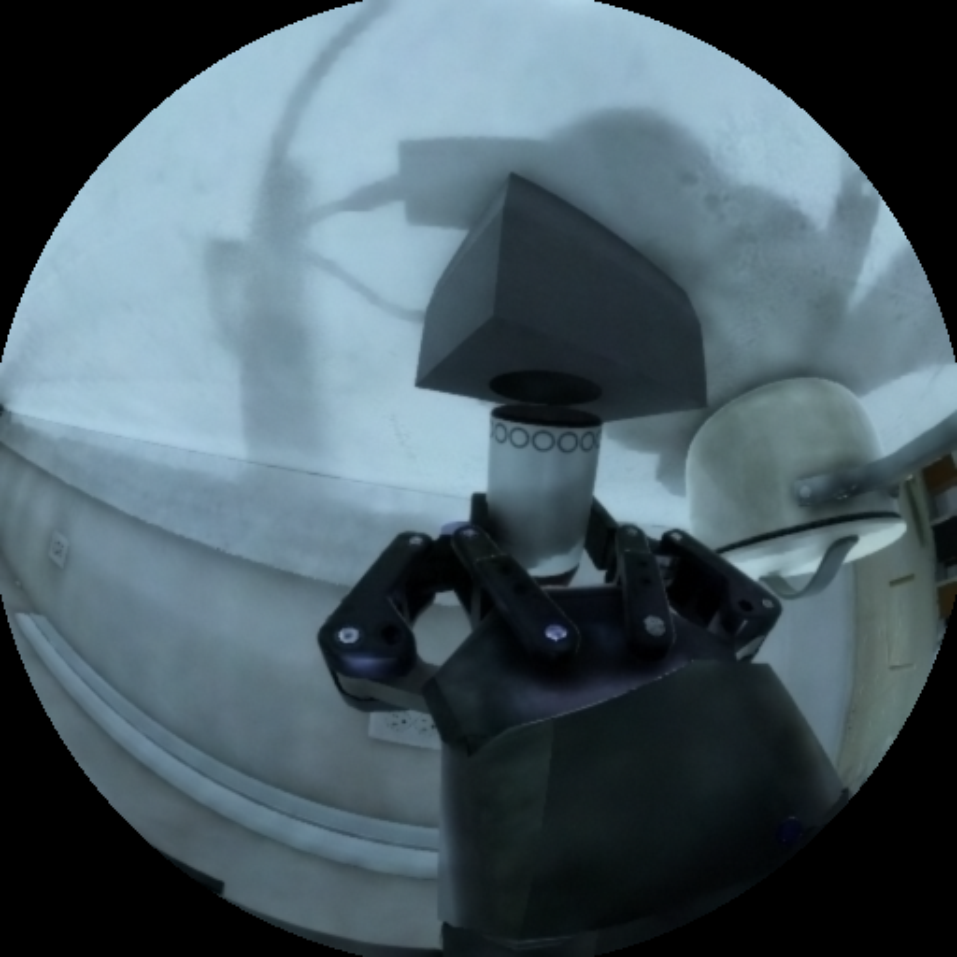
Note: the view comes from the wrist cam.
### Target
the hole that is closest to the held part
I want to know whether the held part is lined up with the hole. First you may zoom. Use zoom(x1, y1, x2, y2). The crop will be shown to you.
zoom(350, 290, 720, 660)
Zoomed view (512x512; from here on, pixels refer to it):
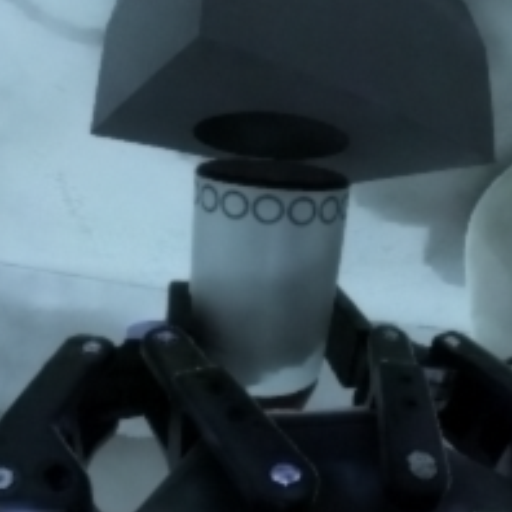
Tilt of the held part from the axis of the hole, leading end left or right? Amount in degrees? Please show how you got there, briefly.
Leading end at (273, 168)
50 mm back along its center line: (259, 315)
If it were straight, that would be at (259, 331)
The difference has a component of 1.6 px left
At about 3.09 px/mm, that's 1.6 / 3.09 = 0.5 mm
Its tail end leans asin(0.5 / 50) = 1° that way, so its leading end points right
Final answer: right, 1°
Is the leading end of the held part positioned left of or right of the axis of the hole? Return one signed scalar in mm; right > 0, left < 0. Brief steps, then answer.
Leading end at (273, 168), hole at (271, 139)
Gap along the axis ≈ 10.3 mm
Pushed straight in, it lands at (274, 137)
Its miss has a component of 3.7 px right
Scale that way ≈ 3.17 px/mm
Offset = 3.7 / 3.17 = 1.2 mm
Final answer: 1.2
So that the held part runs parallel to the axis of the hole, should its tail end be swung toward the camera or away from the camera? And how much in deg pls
toward, 21°
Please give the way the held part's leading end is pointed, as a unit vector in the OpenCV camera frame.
[0.03, -0.94, -0.34]
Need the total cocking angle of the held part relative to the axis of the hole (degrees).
21°
